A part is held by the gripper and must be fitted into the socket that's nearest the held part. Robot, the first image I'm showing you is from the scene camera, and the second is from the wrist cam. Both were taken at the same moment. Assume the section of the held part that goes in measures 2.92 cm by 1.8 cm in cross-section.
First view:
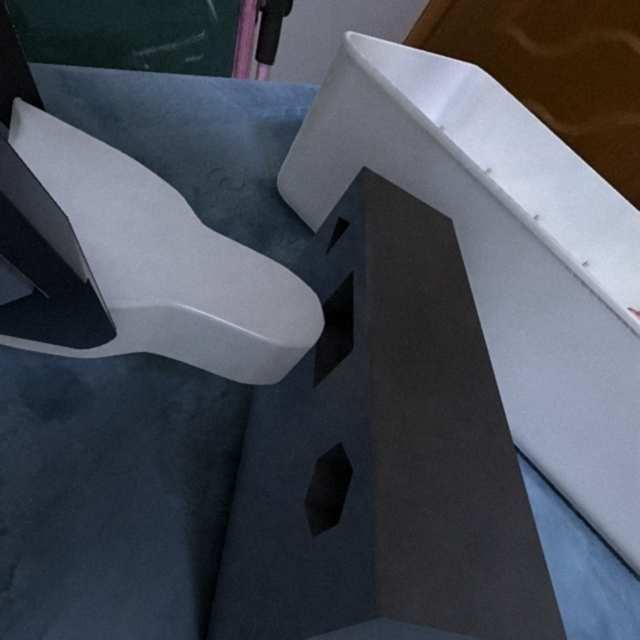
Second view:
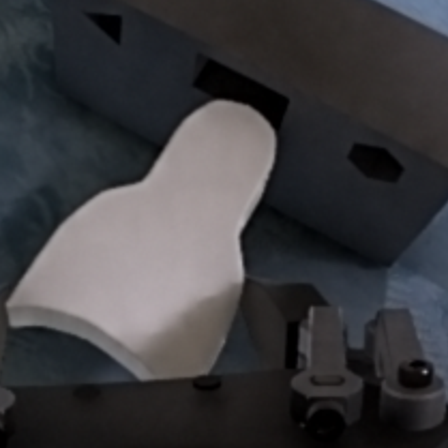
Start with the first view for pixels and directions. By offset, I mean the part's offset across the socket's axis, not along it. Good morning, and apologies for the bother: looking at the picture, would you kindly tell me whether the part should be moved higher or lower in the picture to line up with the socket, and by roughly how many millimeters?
Higher, by 6.6 mm
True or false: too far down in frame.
True
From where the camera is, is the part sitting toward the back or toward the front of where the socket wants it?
front
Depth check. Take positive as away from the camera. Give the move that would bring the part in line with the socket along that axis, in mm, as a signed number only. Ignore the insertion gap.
+2.1
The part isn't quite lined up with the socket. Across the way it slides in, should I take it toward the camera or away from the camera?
away
